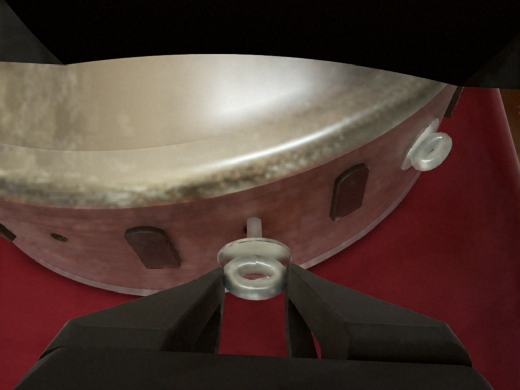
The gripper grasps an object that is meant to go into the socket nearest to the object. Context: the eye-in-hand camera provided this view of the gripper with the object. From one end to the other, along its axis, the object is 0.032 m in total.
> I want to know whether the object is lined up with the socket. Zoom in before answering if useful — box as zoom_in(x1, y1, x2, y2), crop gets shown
zoom_in(220, 180, 340, 300)
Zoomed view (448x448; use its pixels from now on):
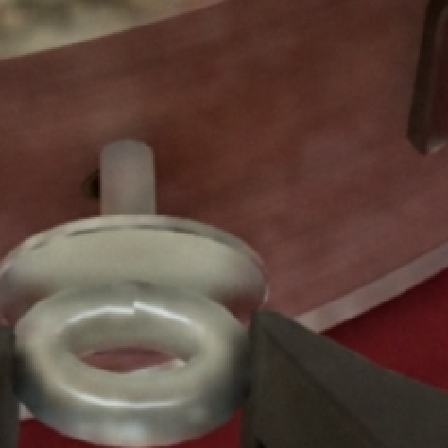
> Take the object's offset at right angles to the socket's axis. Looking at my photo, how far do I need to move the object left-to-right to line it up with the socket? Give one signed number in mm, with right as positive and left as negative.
-1.9 mm
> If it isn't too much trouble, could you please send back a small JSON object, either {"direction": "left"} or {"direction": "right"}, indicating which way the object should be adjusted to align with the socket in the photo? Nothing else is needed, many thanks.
{"direction": "left"}
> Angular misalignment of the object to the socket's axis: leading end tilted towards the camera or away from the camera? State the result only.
Away
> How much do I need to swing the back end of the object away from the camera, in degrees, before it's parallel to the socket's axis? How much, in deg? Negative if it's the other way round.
3
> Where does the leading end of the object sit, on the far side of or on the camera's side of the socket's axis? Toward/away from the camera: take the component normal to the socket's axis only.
Camera's side
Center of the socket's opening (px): (116, 184)
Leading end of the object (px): (127, 154)
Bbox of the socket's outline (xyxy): [89, 168, 143, 200]
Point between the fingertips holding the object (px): (132, 377)
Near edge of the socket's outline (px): (112, 170)
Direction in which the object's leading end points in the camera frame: [-0.03, -0.80, 0.60]
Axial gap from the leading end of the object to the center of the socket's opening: 1.3 mm
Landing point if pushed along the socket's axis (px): (124, 144)
